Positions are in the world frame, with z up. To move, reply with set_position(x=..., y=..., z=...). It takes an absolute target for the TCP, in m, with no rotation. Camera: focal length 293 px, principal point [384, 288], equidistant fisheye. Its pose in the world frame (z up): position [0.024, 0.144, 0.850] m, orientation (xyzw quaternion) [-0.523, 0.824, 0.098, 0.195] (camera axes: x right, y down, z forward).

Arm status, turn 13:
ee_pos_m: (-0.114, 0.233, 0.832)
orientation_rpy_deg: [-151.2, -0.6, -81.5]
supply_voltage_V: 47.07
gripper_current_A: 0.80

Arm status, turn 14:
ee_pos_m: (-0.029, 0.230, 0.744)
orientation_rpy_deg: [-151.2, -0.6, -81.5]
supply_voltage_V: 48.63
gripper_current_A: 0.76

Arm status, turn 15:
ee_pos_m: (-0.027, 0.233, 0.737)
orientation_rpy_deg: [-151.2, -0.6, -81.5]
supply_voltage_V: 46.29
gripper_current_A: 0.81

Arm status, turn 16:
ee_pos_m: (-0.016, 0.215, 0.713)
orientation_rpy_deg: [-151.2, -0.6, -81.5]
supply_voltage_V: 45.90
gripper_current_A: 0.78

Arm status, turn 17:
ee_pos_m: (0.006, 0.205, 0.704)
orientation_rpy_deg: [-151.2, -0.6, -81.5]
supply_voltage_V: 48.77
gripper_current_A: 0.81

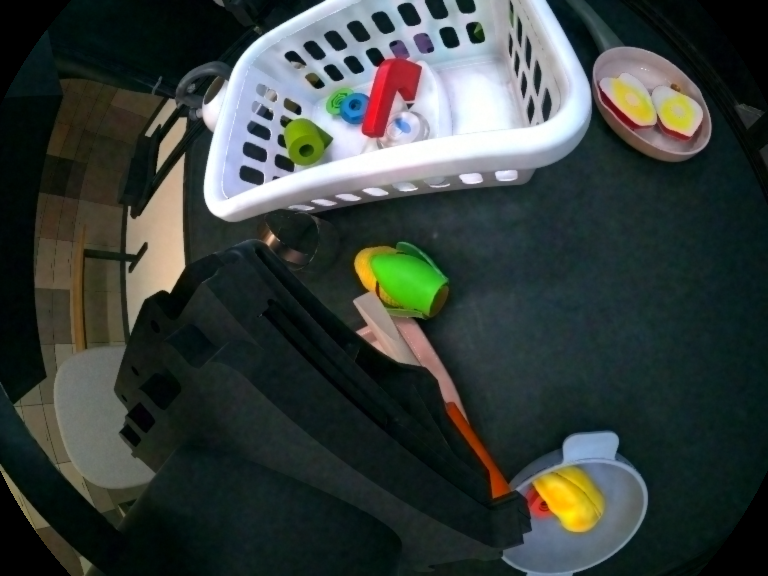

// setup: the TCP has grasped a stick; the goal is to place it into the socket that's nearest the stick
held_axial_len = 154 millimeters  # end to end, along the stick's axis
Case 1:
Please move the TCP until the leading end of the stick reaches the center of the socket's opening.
set_position(x=0.157, y=0.225, z=0.666)
